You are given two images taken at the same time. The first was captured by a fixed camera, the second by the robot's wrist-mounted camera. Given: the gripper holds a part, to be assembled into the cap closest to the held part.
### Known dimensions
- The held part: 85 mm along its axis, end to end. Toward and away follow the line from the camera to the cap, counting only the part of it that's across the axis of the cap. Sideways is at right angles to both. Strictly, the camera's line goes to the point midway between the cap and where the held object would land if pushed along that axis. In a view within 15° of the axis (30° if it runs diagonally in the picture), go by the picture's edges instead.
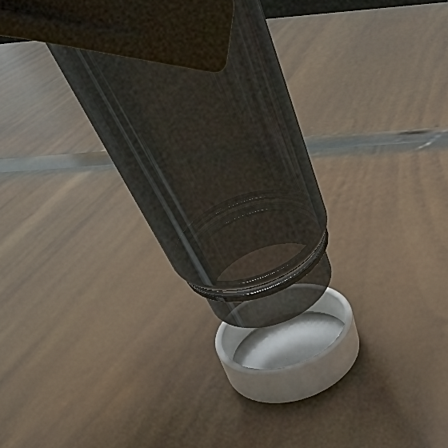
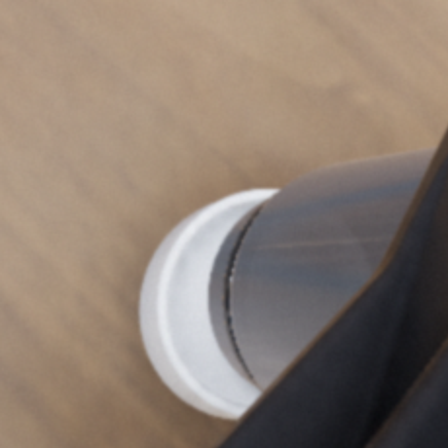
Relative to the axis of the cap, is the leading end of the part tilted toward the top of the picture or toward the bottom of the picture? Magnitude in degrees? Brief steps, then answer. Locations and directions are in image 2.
Leading end at (305, 292)
10 mm back along its center line: (336, 292)
If it were straight, that would be at (332, 286)
The difference has a component of 6.9 px toward the bottom of the picture
At about 7.11 px/mm, that's 6.9 / 7.11 = 1.0 mm
Its back end leans asin(1.0 / 10) = 6° that way, so its leading end points toward the top of the picture
Answer: 6° up

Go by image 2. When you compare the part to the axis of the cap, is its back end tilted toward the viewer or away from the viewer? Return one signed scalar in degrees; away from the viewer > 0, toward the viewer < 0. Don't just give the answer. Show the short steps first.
If it were straight, the part would be seen about 22° from end-on
It's seen about 25° from end-on
Its back end leans 25 - 22 = 3° away from the viewer, so its leading end points toward the viewer
Answer: 3
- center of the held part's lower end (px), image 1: (270, 283)
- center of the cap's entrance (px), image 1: (283, 324)
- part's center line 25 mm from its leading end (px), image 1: (234, 198)
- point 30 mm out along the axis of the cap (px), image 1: (249, 224)
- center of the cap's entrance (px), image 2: (272, 300)
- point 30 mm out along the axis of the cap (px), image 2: (350, 283)
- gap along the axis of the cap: 13.2 mm
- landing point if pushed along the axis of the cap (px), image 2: (273, 299)
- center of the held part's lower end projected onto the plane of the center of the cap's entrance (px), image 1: (284, 324)

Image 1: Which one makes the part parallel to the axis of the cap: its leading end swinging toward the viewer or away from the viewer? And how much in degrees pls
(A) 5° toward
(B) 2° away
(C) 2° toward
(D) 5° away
A

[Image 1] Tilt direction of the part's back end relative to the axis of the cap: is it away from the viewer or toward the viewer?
toward
